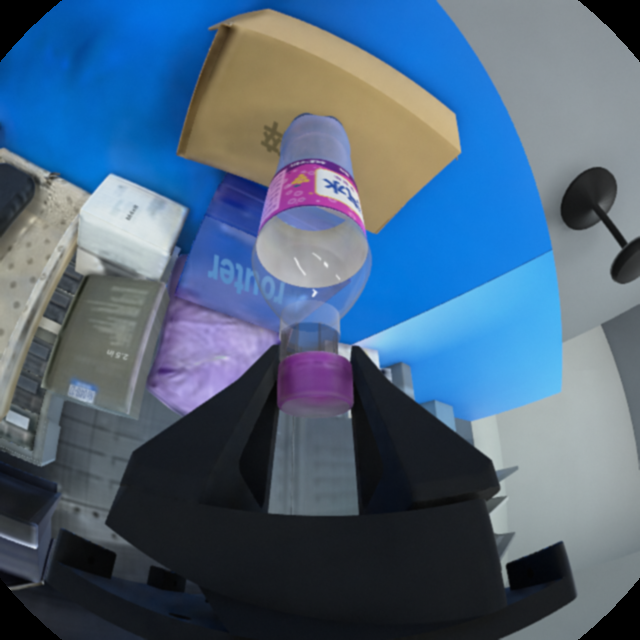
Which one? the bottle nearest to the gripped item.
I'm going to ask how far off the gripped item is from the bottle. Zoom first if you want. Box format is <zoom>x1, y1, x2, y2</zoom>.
<zoom>260, 300, 390, 430</zoom>
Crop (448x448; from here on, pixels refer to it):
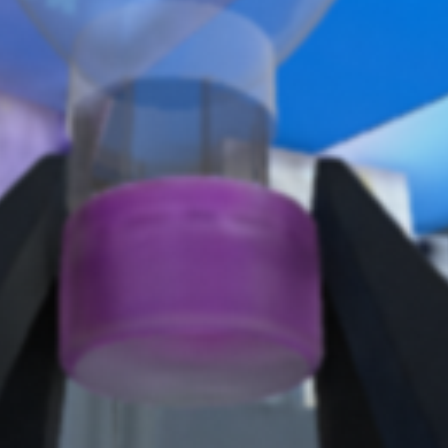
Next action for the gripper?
Swing the gripped item's back end 4° further from the camera, pivoting on its leading end. Move the gripped item 2 mm to the left and 2 mm nearer to the camera. Then slide it straight on.
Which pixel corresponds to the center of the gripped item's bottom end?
(189, 237)
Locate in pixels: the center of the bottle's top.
(169, 221)
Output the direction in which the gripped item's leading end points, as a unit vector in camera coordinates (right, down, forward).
[-0.02, -0.81, 0.59]
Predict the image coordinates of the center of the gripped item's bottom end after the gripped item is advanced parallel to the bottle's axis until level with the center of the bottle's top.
(190, 226)
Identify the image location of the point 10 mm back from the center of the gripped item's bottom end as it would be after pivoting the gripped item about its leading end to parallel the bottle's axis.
(189, 318)
